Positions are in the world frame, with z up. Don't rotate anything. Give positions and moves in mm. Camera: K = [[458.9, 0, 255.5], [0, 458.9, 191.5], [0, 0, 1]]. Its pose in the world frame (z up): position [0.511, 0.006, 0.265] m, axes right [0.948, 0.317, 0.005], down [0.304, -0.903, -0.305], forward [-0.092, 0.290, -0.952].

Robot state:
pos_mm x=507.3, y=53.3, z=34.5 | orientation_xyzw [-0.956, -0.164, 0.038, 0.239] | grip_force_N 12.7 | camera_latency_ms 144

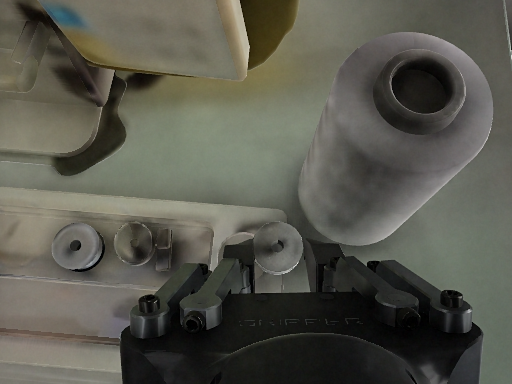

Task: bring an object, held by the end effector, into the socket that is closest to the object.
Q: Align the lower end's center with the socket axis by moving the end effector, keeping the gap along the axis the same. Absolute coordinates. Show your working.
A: Now at x=507.3, y=53.3, z=34.5
Move by x=-16.3, y=-7.9, z=0.0
x: 507.3 - 16.3 = 491.0
y: 53.3 - 7.9 = 45.4
z: 34.5 + 0.0 = 34.5
Final answer: x=491.0, y=45.4, z=34.5
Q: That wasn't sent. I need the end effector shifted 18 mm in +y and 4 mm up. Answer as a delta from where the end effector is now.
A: x=0.0, y=18.0, z=4.0
